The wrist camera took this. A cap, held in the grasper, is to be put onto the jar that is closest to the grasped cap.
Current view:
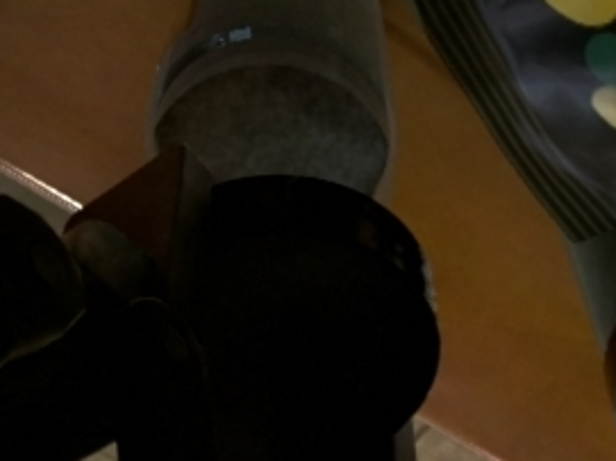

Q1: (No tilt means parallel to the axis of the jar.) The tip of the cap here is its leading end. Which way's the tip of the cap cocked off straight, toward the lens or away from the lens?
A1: Toward
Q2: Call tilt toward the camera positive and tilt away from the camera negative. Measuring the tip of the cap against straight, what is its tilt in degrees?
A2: +7°
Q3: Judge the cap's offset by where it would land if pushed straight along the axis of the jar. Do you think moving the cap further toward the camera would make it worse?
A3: No
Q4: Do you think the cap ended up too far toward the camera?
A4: No
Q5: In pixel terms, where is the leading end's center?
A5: [279, 301]
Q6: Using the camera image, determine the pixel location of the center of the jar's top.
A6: [271, 157]
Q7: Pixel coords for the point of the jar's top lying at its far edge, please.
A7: [267, 253]
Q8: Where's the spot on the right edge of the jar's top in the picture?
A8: [383, 162]
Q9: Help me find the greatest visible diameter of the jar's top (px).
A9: 224
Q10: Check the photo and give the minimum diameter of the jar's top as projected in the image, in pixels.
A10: 200
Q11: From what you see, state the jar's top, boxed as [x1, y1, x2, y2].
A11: [159, 52, 381, 253]
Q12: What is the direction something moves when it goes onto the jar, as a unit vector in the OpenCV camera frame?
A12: [-0.04, -0.52, 0.85]
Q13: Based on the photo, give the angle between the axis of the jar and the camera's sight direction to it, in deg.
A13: 27
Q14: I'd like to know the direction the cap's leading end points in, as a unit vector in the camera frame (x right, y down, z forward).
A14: [-0.05, -0.62, 0.78]
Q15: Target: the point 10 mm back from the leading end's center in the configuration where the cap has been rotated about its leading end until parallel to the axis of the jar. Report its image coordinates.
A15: [277, 340]
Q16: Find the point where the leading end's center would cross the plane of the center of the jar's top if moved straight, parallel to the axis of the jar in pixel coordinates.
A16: [282, 194]
